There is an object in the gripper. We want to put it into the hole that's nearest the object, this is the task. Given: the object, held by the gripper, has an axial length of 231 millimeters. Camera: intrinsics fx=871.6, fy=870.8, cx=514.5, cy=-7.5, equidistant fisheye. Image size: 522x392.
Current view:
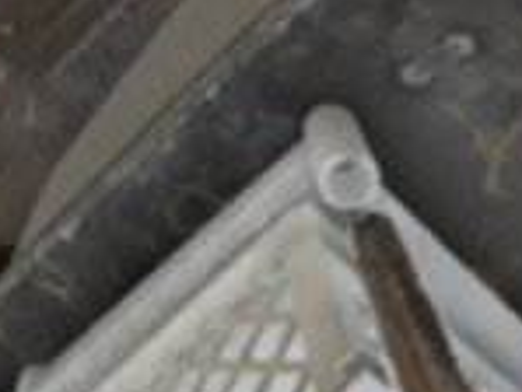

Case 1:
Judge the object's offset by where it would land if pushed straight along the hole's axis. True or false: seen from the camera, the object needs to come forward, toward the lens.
True
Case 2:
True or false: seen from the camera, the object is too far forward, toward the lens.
False
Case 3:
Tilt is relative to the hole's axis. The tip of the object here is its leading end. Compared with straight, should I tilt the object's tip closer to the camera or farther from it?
Closer to the camera.
